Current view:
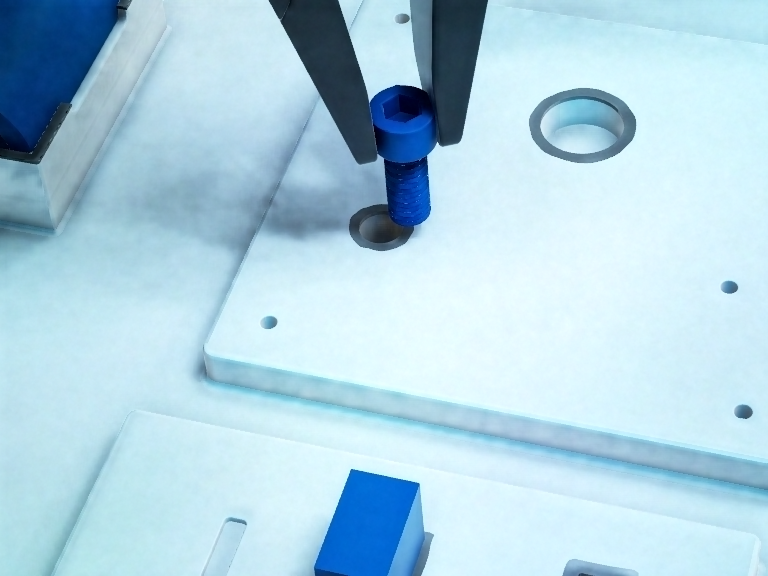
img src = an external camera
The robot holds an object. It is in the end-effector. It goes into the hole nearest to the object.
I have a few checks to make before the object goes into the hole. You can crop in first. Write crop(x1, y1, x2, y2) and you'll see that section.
crop(240, 70, 480, 310)
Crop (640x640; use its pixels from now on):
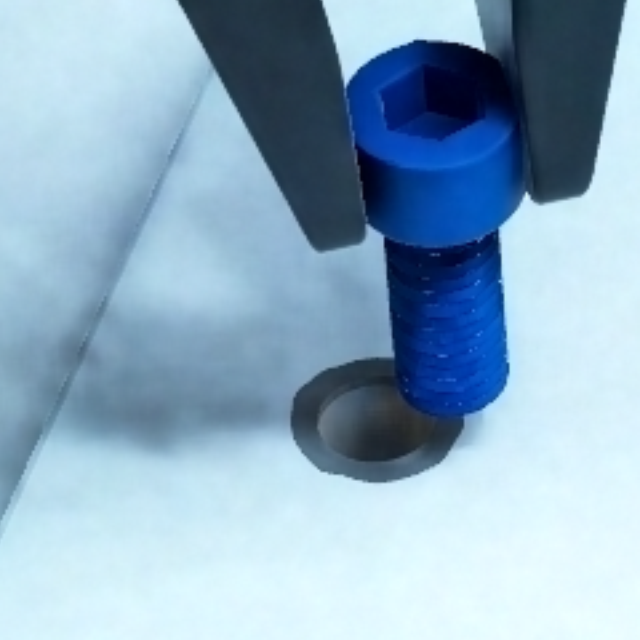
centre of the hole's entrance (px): (376, 418)
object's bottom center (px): (453, 380)
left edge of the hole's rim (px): (316, 423)
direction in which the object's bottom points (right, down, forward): [0.06, 0.64, 0.77]
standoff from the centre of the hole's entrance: 5.3 mm
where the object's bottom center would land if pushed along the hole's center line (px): (456, 430)
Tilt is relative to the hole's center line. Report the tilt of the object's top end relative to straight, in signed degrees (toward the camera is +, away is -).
+3°
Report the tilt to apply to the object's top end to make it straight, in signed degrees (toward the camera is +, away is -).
-3°
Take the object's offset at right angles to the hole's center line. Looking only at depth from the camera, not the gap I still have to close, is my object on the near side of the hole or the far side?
It's on the near side.
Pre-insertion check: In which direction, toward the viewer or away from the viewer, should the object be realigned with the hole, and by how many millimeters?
Away from the viewer, 1.8 mm
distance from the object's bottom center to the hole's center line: 6.1 mm
